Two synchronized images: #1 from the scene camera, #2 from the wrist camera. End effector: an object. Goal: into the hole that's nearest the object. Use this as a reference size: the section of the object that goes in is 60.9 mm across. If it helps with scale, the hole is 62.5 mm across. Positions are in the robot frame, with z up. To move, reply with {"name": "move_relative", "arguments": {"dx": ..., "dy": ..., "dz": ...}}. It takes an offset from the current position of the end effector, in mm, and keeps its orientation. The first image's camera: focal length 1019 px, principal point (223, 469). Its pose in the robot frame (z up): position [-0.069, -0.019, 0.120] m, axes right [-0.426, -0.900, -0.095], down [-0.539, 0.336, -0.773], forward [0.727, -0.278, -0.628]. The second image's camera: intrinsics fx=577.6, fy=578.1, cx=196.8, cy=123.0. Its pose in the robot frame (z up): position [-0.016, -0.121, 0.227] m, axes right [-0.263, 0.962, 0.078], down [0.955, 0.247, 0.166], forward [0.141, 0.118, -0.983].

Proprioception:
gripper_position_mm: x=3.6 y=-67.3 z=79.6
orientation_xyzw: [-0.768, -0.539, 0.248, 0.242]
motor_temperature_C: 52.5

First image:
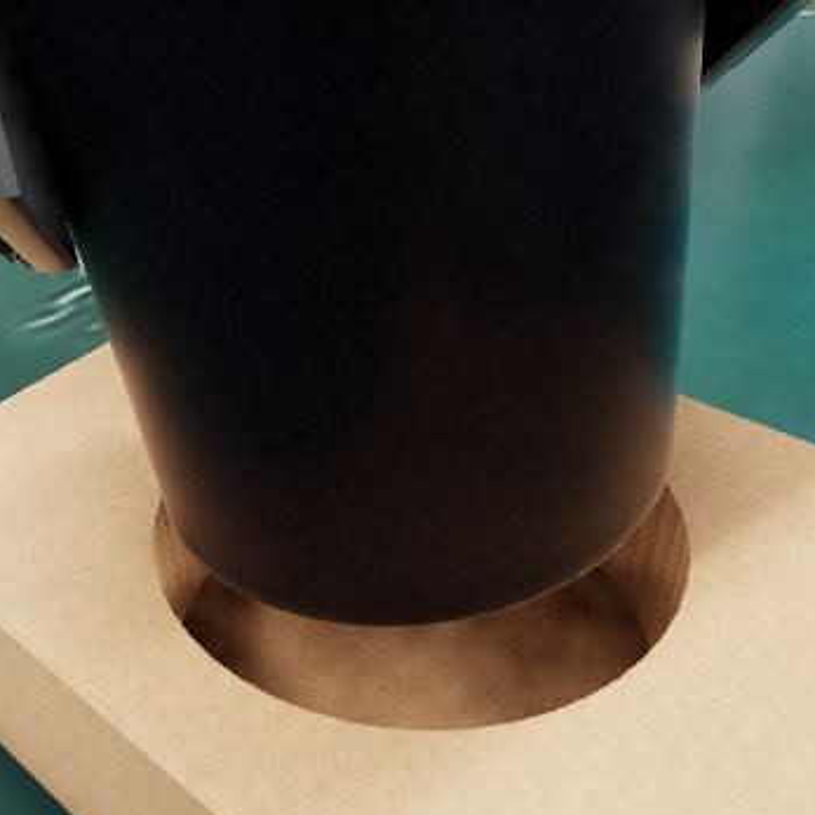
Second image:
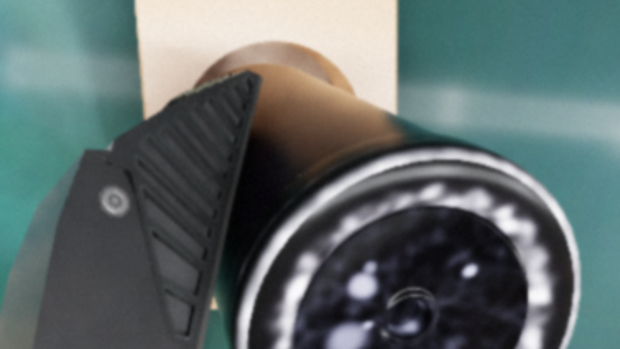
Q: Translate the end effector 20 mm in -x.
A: {"name": "move_relative", "arguments": {"dx": -20.0, "dy": 0.0, "dz": 0.0}}
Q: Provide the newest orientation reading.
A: [-0.768, -0.539, 0.248, 0.242]
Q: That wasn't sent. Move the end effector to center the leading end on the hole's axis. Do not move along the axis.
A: {"name": "move_relative", "arguments": {"dx": -6.9, "dy": 3.6, "dz": 0.0}}
